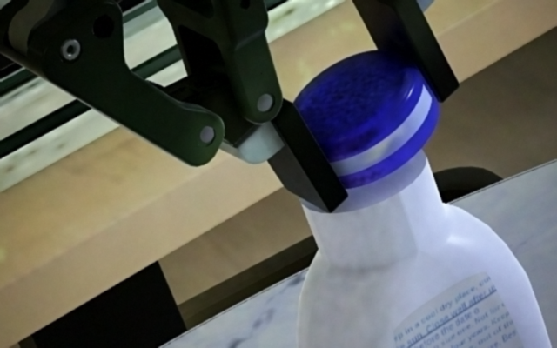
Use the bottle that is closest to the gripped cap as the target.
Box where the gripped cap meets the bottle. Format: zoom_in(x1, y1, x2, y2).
zoom_in(227, 0, 557, 330)
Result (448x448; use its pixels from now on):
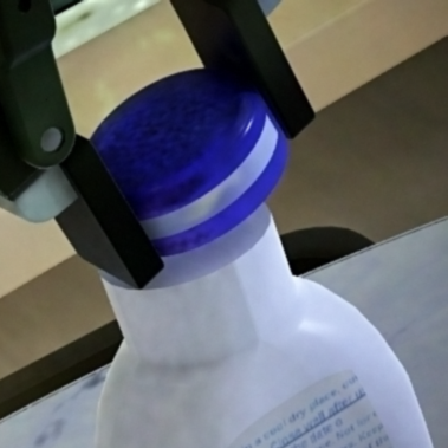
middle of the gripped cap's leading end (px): [198, 187]
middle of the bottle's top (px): [183, 239]
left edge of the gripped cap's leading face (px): [110, 235]
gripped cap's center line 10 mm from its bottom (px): [175, 150]
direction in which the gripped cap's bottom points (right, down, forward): [0.47, 0.70, 0.53]
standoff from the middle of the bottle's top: 8.2 mm
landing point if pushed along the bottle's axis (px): [210, 221]
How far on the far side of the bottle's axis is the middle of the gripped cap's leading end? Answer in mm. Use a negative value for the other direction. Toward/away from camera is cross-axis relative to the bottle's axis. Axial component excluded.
3.1
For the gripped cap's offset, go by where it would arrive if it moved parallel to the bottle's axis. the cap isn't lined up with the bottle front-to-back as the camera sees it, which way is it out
back, away from the camera
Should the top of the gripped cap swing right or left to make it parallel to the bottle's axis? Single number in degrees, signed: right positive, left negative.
11
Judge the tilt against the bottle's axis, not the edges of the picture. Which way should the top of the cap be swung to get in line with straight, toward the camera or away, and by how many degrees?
Away from the camera, 8°
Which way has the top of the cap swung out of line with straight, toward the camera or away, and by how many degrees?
Toward the camera, 8°
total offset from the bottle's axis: 7.1 mm
